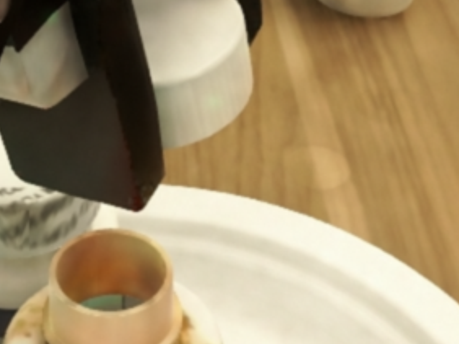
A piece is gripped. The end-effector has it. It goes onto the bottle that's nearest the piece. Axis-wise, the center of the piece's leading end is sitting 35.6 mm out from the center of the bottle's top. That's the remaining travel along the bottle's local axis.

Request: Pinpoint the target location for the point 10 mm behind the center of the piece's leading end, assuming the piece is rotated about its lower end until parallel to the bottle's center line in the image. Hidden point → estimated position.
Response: (163, 31)
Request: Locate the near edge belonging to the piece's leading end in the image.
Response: (165, 151)
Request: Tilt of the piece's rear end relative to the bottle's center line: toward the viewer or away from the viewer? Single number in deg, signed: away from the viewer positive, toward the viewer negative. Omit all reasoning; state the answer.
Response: -4
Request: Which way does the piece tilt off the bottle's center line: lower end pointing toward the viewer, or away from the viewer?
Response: away
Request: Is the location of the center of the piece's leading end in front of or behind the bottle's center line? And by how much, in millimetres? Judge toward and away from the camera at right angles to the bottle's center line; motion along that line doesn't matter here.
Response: behind, 2.1 mm
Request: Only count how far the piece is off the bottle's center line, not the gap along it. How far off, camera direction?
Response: 2.1 mm too far from the camera.
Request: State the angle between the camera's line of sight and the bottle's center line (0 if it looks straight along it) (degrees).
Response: 45°
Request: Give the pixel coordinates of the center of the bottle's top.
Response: (111, 269)
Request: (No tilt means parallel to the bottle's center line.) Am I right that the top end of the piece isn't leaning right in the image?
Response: Yes
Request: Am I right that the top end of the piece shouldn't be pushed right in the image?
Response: No
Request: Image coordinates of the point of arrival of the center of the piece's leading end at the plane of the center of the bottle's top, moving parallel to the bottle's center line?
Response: (158, 261)
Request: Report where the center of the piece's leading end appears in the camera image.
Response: (162, 90)
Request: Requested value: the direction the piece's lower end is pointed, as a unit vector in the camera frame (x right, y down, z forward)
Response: [0.11, 0.64, 0.76]
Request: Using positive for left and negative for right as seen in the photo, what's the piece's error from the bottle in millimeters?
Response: -8.1 mm
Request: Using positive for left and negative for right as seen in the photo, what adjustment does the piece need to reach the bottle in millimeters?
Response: +8.1 mm
